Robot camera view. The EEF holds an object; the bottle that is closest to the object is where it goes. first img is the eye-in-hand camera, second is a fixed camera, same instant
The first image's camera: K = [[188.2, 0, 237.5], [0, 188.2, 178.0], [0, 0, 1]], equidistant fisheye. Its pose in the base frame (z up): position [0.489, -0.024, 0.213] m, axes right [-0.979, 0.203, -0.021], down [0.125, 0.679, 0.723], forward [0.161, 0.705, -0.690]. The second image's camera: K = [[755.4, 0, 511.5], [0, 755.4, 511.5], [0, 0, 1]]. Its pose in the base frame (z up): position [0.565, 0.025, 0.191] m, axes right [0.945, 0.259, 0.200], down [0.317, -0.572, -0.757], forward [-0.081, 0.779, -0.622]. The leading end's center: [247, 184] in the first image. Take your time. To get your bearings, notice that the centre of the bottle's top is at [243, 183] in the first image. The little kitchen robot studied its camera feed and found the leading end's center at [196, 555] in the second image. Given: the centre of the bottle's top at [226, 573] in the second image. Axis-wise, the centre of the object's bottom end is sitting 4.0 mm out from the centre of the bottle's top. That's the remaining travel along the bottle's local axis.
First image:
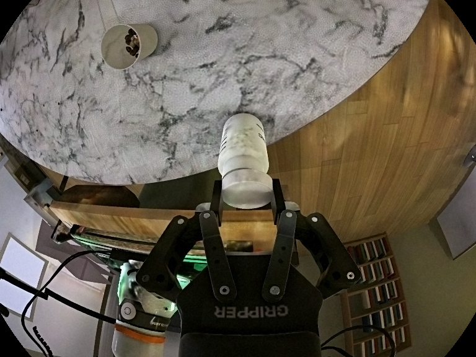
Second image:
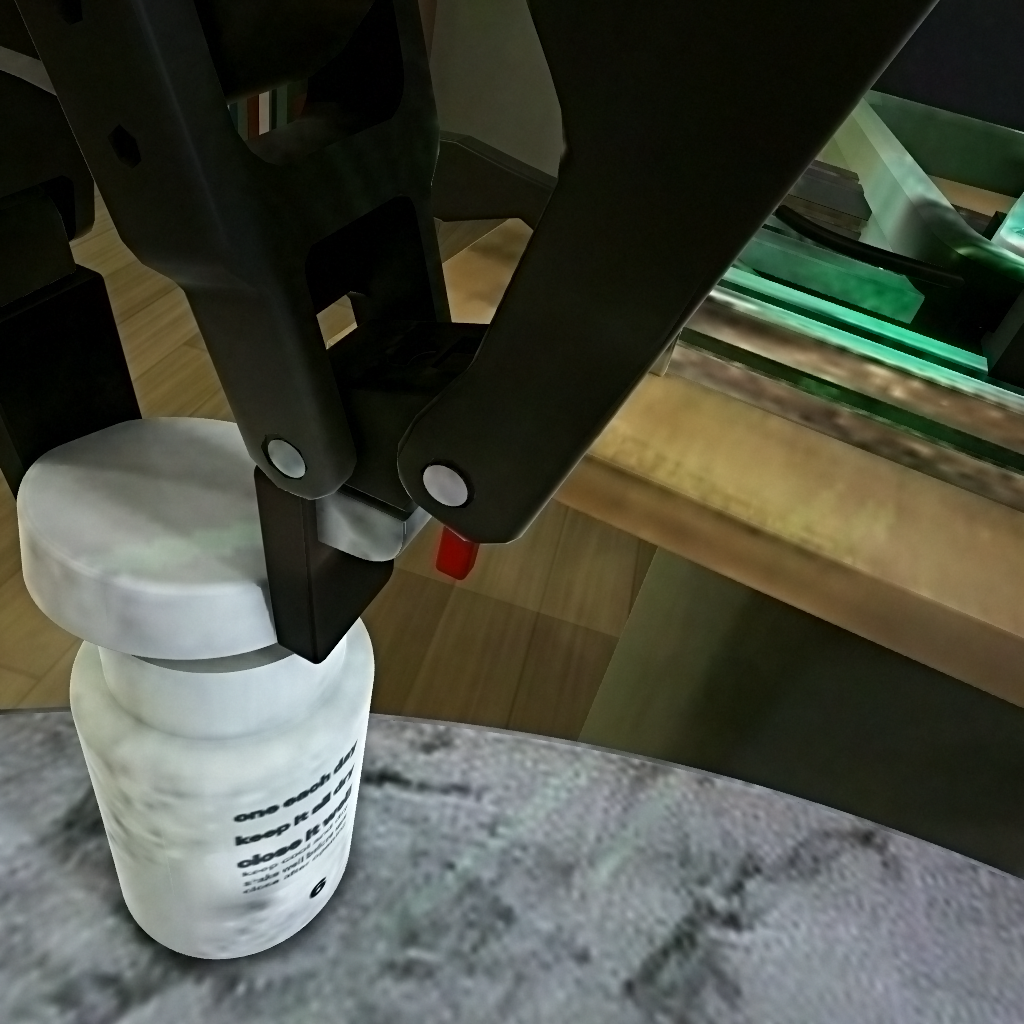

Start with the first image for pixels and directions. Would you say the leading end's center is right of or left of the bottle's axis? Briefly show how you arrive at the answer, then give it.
Leading end at [247, 184], bottle at [243, 183]
Gap along the axis ≈ 4.0 mm
Pushed straight on, it lands at [247, 181]
Its miss has a component of 3.9 px right
Scale that way ≈ 1.08 px/mm
Offset = 3.9 / 1.08 = 3.6 mm
So: Right

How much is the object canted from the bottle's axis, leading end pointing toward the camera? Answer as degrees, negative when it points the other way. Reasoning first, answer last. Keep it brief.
Leading end at [247, 184]
10 mm back along its center line: [247, 194]
If it were straight, that would be at [247, 193]
The difference has a component of 1.0 px away from the camera
At about 0.72 px/mm, that's 1.0 / 0.72 = 1.4 mm
Its back end leans asin(1.4 / 10) = 8° that way, so its leading end points toward the camera
So: 8

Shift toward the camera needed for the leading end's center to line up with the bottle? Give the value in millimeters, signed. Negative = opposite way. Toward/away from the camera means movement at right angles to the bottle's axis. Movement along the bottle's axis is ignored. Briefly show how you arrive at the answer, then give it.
The first image: leading end at [247, 184], bottle at [243, 183]
The second image: leading end at [196, 555], bottle at [226, 573]
Let g be the gap along the axis, d the offset away from the first image's camera, and s the offset to the right in the first image
s ≈ 3.6 mm
In the first image it looks 1.2 mm out along the axis: 0.74 g + 0.67 d - 0.01 s = 1.2
In the second image it looks -4.4 mm across the axis (right is positive): 0.68 d - 0.73 s = -4.4
Solving: g = 4.0 mm, d = -2.6 mm
So: -2.6

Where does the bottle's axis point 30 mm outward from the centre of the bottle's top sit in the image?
[243, 210]

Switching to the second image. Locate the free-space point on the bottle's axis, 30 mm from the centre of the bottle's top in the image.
[218, 423]

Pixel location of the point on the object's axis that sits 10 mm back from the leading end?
[199, 505]

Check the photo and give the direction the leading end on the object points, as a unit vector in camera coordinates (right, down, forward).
[-0.26, 0.82, 0.52]

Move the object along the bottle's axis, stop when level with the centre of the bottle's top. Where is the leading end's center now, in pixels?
[197, 573]
